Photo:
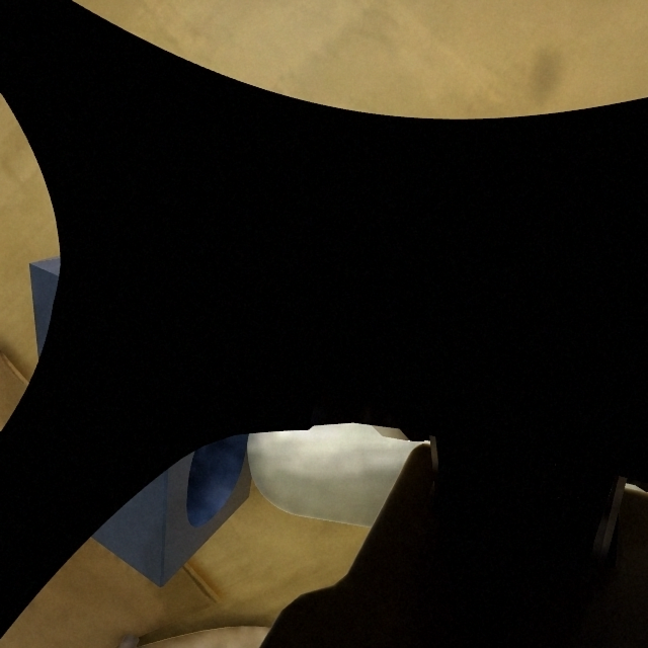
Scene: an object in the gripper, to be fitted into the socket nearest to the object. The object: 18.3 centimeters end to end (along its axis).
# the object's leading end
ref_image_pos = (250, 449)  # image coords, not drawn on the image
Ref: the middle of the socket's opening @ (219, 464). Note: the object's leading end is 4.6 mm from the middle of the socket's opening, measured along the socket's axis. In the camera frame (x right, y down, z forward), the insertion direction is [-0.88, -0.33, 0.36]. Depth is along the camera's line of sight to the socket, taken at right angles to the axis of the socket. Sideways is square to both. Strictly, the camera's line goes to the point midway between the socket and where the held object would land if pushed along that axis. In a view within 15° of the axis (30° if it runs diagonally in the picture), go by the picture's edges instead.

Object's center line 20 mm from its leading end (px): (329, 458)
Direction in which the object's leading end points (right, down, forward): [-0.96, -0.03, 0.27]
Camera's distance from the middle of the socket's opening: 11.2 cm
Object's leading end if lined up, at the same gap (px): (235, 472)
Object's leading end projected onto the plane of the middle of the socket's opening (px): (236, 441)

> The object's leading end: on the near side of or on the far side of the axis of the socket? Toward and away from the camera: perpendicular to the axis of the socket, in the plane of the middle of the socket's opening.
Far side

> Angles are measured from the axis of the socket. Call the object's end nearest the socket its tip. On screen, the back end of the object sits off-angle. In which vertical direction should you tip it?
Down

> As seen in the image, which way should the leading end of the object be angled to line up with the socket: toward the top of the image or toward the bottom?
top

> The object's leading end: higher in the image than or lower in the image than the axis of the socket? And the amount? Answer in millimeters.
6.2 mm higher
